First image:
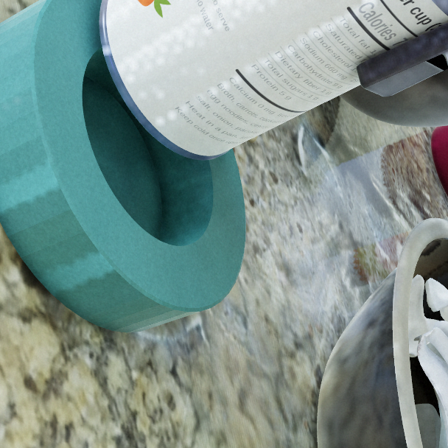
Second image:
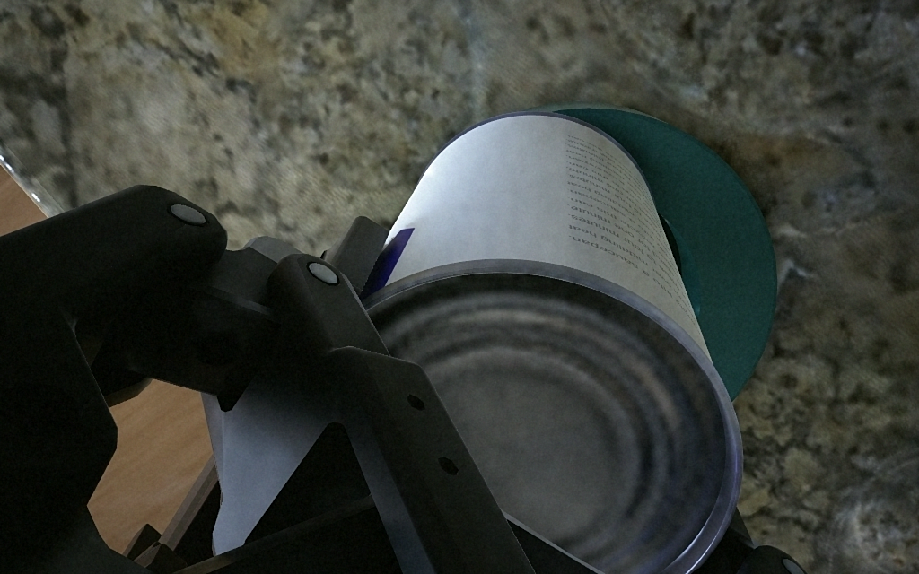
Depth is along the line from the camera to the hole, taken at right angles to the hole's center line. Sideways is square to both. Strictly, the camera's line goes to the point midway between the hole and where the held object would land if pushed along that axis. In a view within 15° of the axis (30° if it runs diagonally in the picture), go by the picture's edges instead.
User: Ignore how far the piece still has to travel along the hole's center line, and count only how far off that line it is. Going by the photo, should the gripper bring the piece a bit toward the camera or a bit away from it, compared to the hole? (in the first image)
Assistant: A bit toward the camera, 21.9 mm.
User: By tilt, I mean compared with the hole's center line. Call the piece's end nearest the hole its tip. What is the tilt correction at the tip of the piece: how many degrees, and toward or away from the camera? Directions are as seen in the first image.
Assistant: 7° toward the camera
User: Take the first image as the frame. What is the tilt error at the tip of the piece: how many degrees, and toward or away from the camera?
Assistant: 7° away from the camera
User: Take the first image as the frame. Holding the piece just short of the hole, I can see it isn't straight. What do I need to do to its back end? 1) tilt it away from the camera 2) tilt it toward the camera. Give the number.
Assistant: 1
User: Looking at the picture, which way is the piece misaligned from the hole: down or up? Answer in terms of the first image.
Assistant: Up
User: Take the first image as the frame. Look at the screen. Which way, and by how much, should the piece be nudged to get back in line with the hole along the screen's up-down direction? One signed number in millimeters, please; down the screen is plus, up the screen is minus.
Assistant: +22.3 mm
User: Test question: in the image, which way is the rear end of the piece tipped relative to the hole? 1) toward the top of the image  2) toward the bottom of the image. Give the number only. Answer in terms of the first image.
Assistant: 1
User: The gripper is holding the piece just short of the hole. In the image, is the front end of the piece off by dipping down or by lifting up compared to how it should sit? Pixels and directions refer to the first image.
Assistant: down
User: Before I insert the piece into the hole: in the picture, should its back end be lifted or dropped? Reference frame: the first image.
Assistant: Dropped
